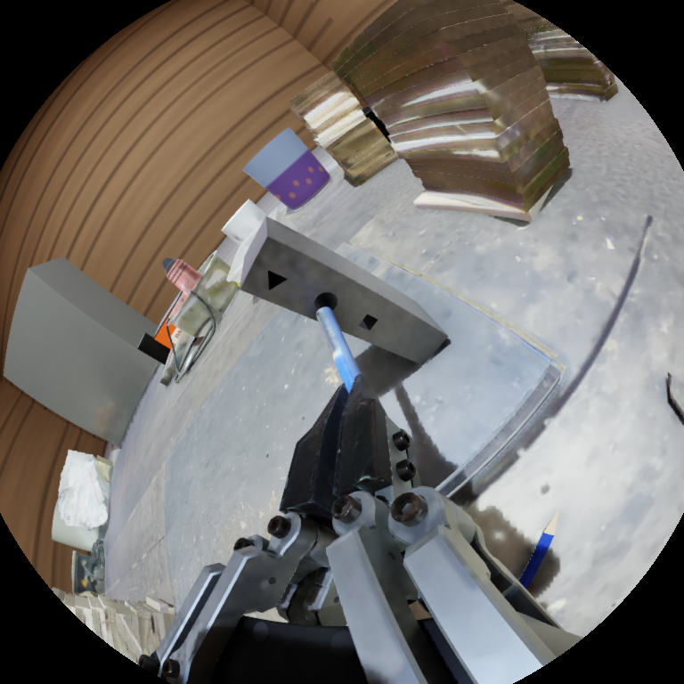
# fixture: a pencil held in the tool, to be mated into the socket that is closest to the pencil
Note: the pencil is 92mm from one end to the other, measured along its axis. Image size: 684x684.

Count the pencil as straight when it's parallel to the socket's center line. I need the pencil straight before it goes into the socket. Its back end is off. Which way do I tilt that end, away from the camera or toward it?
Toward the camera.

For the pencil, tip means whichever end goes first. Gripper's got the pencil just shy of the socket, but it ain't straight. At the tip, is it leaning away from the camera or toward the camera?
Toward

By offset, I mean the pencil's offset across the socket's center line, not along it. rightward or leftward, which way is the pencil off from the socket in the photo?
leftward

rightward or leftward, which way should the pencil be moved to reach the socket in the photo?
rightward

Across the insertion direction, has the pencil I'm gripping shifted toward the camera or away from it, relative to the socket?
It has shifted away from the camera.

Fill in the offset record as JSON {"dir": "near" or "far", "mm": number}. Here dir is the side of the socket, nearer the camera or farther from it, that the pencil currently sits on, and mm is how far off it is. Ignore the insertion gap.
{"dir": "far", "mm": 3.8}

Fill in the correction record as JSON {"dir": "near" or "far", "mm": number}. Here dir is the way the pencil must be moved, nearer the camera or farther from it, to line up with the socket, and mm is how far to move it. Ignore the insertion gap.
{"dir": "near", "mm": 3.8}
